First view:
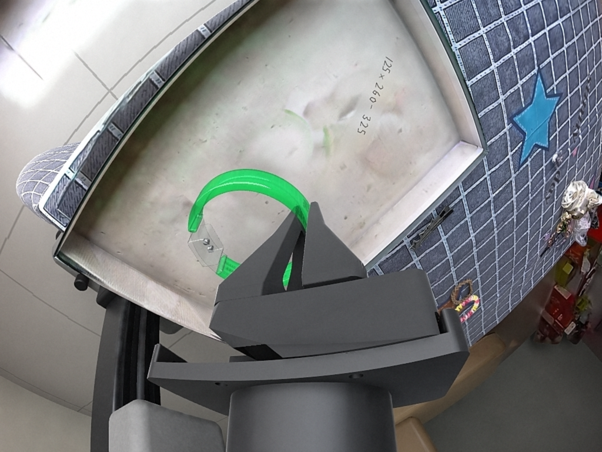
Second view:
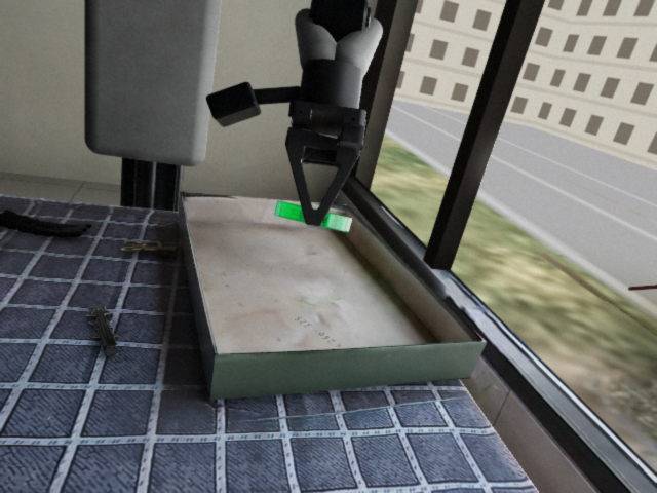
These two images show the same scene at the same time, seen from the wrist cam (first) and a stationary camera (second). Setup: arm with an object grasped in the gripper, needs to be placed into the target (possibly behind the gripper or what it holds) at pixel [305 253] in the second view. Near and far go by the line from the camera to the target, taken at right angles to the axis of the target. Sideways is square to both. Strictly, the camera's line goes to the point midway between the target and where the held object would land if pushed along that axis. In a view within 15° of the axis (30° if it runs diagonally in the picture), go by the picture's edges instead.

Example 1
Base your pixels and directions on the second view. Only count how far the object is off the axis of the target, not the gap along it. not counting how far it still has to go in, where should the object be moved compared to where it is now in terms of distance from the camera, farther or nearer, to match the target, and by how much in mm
nearer, 37.1 mm
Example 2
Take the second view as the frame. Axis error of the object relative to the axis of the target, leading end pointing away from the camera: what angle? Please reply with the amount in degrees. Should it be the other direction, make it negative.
-20
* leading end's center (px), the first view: (255, 227)
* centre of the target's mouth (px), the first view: (302, 188)
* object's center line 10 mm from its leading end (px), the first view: (252, 238)
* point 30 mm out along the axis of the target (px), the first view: (319, 211)
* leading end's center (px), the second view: (311, 223)
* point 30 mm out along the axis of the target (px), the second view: (311, 225)
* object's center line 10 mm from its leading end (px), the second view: (313, 214)
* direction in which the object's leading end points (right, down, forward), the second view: [-0.23, 0.97, 0.05]
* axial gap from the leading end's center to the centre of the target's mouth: 17.5 mm
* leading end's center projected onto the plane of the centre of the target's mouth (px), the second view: (308, 239)
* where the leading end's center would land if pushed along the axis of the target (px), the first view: (250, 212)
